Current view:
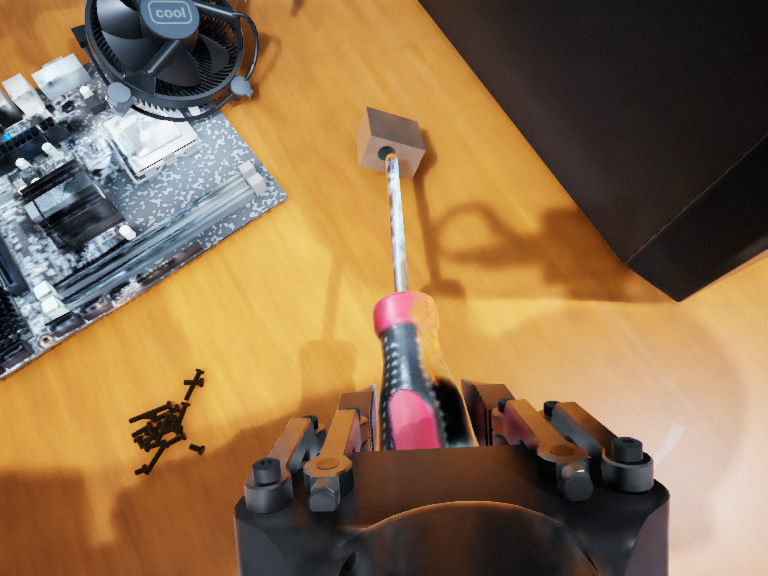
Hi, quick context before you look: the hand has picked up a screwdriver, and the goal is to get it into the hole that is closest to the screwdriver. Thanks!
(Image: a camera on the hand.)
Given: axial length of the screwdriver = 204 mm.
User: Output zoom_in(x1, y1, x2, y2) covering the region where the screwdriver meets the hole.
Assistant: zoom_in(330, 90, 430, 190)
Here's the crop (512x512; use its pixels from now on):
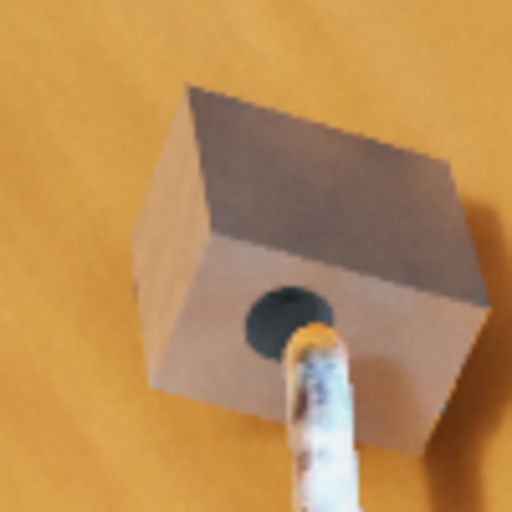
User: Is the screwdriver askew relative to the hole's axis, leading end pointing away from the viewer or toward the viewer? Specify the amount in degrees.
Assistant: 13° toward
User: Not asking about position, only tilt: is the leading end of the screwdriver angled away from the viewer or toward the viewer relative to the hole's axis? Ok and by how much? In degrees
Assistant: 13° toward
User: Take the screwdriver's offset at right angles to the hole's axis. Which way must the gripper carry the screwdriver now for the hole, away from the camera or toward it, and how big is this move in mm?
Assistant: Away from the camera, 9 mm.
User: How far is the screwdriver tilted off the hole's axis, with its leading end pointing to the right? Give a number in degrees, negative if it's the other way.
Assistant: +3
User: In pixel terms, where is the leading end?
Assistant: (313, 340)
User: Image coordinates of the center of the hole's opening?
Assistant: (289, 325)
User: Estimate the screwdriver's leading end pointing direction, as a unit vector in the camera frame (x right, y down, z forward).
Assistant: [-0.10, -0.85, 0.52]
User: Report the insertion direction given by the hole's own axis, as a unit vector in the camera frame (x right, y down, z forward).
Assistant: [-0.10, -0.71, 0.69]
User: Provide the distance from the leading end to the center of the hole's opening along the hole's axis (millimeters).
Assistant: 19
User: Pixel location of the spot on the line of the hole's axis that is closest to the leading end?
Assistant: (307, 416)
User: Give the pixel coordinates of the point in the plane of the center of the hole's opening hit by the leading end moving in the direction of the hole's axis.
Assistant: (294, 250)
